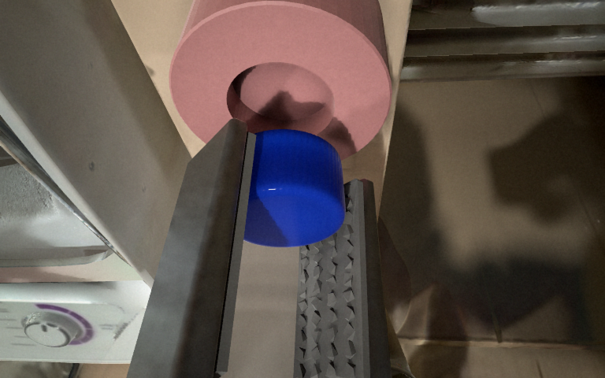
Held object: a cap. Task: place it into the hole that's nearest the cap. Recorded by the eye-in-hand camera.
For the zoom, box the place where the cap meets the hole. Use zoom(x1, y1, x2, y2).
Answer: zoom(160, 20, 400, 260)
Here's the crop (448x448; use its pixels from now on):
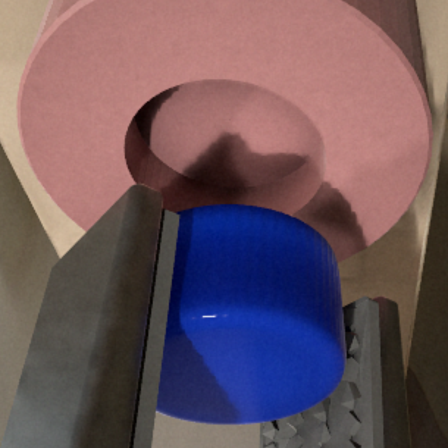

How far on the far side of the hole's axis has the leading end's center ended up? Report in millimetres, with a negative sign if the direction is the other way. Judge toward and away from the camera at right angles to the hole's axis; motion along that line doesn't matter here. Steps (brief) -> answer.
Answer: Leading end at (230, 277), hole at (225, 163)
Gap along the axis ≈ 21.2 mm
Pushed straight in, it lands at (239, 173)
Its miss has a component of 8.5 px away from the camera
Scale that way ≈ 4.52 px/mm
Offset = 8.5 / 4.52 = 1.9 mm
So: 1.9
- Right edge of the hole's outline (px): (324, 173)
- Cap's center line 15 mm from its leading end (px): (230, 367)
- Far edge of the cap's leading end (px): (224, 334)
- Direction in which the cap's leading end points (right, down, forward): [-0.03, -0.83, 0.55]
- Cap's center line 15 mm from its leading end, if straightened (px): (222, 367)
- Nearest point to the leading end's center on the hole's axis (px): (214, 268)
